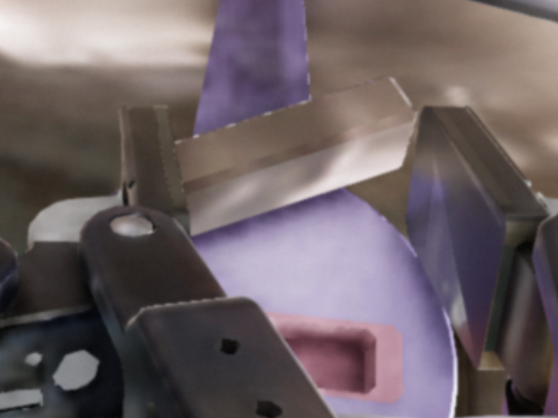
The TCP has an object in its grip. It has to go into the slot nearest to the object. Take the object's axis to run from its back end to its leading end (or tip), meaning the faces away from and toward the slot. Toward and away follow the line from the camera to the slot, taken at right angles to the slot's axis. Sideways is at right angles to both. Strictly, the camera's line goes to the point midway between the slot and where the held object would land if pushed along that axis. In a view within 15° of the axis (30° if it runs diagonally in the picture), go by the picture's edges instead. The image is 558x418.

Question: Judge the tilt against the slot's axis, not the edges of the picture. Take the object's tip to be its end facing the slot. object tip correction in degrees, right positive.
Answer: -3

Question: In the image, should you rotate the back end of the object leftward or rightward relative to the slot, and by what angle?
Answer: Rightward, 3°

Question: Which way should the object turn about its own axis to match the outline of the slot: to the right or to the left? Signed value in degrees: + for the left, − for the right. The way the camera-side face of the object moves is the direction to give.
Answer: 28

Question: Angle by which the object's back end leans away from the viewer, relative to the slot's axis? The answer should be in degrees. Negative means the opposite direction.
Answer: 9

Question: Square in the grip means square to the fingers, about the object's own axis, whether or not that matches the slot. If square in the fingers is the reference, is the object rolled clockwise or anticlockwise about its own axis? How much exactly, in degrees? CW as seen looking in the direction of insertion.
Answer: 21 degrees anticlockwise

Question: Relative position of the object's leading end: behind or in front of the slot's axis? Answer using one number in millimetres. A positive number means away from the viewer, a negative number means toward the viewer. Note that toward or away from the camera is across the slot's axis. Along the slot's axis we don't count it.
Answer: 25

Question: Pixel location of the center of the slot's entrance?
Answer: (239, 346)

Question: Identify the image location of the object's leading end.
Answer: (280, 184)

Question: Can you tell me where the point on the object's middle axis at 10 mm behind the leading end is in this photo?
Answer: (288, 145)

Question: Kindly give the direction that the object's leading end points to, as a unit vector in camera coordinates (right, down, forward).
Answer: [0.04, 0.58, 0.81]

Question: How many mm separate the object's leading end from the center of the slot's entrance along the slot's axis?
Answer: 4 mm

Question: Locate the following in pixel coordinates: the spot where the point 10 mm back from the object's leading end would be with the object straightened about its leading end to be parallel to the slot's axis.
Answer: (288, 154)

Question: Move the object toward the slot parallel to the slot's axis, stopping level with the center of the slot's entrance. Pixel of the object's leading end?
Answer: (277, 193)
